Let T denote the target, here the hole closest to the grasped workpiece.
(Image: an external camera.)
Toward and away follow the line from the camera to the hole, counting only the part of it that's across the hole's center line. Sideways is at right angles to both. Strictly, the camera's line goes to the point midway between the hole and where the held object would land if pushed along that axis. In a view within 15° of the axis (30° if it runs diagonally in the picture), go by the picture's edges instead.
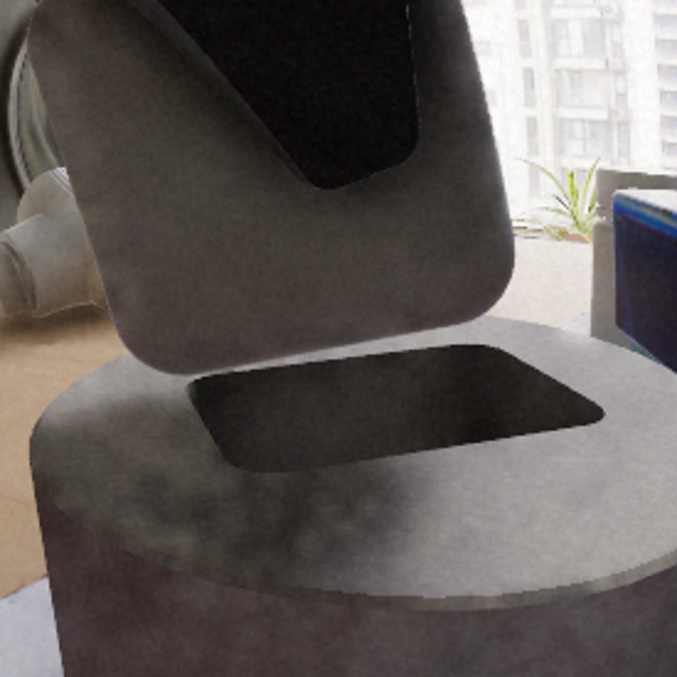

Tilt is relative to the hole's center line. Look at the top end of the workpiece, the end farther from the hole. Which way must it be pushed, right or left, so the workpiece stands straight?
Right
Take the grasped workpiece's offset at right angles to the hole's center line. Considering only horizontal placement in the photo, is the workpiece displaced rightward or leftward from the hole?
It's displaced leftward.
